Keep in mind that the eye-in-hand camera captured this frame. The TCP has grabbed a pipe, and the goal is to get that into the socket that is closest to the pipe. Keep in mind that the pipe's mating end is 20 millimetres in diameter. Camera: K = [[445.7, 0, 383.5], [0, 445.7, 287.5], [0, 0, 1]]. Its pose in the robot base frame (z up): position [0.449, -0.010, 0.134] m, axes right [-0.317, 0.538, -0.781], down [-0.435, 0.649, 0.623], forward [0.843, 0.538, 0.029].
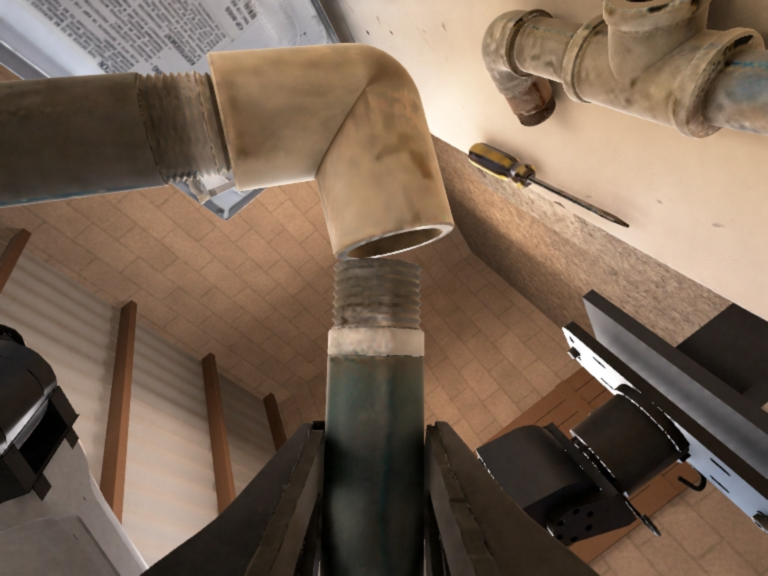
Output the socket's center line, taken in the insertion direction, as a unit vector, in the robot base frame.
[0.57, -0.71, -0.41]
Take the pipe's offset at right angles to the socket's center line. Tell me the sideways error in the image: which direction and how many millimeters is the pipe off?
Left, 5.0 mm
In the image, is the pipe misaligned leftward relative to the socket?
Yes
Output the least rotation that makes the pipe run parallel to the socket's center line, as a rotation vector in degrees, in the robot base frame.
[-13, -7, -6]
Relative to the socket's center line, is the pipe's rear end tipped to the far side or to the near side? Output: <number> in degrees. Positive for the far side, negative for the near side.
-6
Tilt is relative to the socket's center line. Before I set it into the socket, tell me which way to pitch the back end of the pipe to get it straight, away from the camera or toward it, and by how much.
Away from the camera by 6°
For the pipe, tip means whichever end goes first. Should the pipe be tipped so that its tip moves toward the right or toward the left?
Its tip should move toward the left.
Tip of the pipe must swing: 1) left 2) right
1
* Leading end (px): (377, 267)
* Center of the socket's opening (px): (394, 244)
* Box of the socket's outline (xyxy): [348, 228, 440, 257]
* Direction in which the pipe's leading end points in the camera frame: [0.02, -0.99, 0.17]
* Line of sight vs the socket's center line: 80°
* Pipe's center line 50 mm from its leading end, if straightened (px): (432, 487)
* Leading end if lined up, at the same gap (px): (399, 260)
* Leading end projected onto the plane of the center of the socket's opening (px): (373, 251)
